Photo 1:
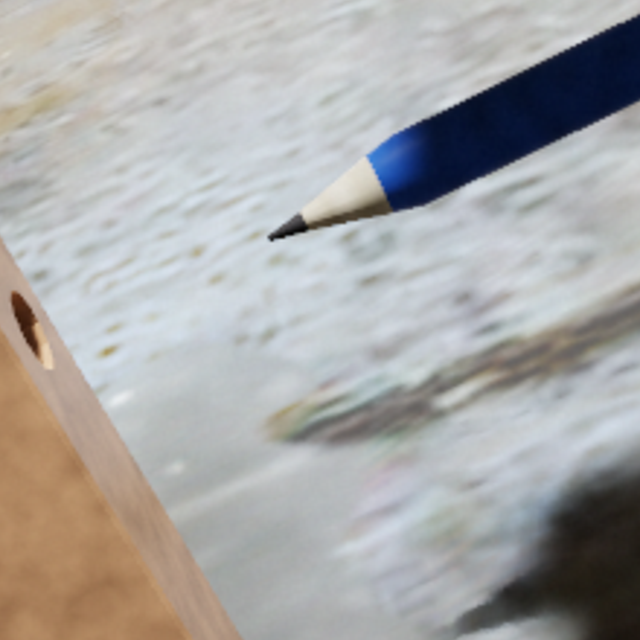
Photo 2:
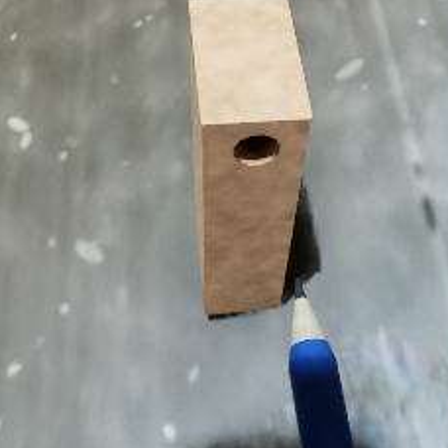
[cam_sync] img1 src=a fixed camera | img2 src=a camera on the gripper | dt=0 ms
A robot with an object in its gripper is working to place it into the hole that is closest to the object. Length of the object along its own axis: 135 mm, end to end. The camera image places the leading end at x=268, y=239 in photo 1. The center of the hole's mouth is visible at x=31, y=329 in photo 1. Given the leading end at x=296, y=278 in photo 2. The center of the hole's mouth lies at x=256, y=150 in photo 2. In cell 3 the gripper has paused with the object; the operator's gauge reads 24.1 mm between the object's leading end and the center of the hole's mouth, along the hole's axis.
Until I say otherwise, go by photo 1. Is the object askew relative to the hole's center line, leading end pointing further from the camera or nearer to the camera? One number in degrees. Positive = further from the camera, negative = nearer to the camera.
-1

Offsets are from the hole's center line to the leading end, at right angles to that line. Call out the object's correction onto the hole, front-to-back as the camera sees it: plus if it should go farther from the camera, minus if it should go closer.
-5 mm

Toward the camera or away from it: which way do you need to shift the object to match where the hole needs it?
Toward

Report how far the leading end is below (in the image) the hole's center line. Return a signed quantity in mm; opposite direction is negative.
2

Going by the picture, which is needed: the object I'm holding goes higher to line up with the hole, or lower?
higher
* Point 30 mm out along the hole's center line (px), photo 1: x=310, y=192
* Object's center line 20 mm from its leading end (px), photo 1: x=454, y=148
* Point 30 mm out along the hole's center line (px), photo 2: x=279, y=302
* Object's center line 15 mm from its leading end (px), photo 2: x=312, y=365
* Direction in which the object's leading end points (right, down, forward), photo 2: [-0.15, -0.82, 0.55]
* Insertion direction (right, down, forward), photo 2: [-0.14, -0.82, 0.55]
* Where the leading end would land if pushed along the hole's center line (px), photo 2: x=277, y=162
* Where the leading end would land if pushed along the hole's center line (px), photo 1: x=52, y=345

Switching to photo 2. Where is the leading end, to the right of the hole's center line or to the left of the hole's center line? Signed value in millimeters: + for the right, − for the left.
3

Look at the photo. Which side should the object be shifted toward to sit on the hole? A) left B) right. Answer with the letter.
A
